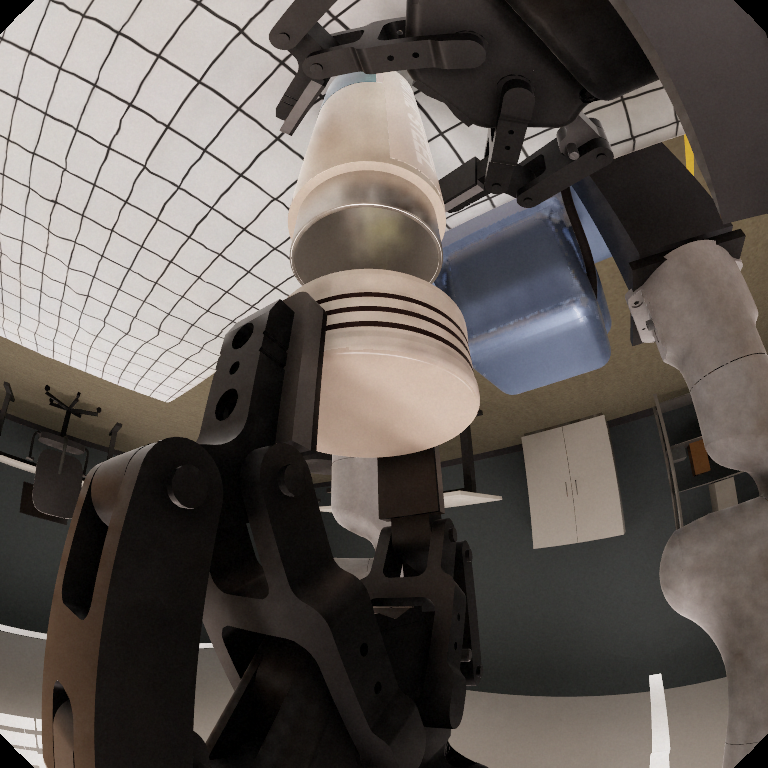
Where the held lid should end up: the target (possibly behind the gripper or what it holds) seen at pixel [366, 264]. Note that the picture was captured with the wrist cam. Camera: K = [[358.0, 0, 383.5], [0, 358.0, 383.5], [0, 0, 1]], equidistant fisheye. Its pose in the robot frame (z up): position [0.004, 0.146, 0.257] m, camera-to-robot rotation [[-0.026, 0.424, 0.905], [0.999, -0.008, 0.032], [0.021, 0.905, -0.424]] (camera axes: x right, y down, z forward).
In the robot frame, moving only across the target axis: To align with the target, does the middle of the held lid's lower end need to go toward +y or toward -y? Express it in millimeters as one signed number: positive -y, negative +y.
1
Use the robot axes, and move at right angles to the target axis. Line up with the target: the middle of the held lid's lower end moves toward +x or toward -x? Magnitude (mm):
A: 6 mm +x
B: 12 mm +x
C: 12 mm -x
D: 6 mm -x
D
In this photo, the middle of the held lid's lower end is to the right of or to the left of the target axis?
right
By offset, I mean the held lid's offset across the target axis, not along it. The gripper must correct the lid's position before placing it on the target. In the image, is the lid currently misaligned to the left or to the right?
To the right
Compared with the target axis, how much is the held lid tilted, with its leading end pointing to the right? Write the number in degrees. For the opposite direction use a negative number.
0
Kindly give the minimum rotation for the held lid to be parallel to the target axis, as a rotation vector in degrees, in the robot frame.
[0, 7, 0]
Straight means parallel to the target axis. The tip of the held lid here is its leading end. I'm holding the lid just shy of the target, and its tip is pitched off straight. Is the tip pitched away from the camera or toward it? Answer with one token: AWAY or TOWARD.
AWAY
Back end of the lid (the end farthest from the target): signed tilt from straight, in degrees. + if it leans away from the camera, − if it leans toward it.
-7°
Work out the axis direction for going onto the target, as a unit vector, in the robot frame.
[0.00, 0.00, -1.00]
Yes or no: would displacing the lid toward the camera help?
Yes
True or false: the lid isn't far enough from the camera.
False
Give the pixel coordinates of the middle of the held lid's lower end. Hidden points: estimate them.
[368, 344]
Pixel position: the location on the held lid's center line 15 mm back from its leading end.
[368, 384]
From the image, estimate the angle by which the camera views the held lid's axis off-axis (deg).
51
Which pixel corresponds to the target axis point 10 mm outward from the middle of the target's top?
[366, 285]
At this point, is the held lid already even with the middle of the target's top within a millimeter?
no
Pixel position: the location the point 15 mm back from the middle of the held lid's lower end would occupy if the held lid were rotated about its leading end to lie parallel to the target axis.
[368, 387]
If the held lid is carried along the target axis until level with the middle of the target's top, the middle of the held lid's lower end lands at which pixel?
[368, 275]
